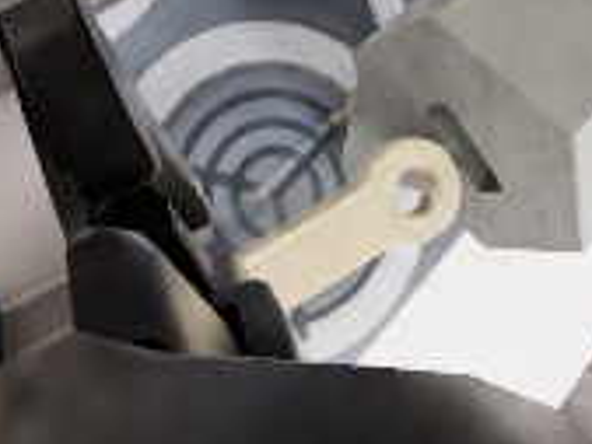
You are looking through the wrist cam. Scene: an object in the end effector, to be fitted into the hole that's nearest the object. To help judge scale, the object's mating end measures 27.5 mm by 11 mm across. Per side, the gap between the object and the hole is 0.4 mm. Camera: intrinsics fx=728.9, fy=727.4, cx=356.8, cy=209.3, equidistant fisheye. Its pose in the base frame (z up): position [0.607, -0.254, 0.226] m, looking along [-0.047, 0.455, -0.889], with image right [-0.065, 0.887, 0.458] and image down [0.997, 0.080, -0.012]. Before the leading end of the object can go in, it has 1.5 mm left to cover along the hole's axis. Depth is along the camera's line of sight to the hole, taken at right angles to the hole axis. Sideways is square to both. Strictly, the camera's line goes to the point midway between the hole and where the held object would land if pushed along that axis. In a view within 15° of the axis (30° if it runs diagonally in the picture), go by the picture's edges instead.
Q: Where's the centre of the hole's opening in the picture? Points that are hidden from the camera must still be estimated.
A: [463, 149]
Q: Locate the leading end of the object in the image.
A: [448, 167]
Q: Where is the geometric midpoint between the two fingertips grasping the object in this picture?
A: [214, 309]
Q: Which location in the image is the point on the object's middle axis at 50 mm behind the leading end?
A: [292, 260]
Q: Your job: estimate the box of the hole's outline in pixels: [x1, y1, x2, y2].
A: [421, 102, 506, 193]
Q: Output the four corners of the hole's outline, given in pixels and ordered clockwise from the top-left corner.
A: [421, 108], [446, 102], [506, 191], [478, 193]
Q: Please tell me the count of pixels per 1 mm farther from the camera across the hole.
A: 1.9
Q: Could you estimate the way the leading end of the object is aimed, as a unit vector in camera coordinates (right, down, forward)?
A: [0.81, -0.48, 0.35]
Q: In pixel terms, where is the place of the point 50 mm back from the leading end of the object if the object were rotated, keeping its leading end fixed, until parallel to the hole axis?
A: [319, 293]
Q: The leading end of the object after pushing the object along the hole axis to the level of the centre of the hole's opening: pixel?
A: [452, 163]
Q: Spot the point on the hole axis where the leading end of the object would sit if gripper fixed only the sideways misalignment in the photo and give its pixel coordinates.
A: [460, 153]
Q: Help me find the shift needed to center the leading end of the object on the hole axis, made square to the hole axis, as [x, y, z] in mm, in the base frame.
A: [-2.7, -2.7, 8.8]
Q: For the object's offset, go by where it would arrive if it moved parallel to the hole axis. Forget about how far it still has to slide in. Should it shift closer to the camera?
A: Yes
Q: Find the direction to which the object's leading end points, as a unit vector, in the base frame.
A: [-0.54, 0.84, 0.06]
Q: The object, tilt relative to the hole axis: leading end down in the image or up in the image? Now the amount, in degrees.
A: Down, 12°
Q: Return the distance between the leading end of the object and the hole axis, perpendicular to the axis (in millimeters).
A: 9.6 mm
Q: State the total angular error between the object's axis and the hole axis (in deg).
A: 12°
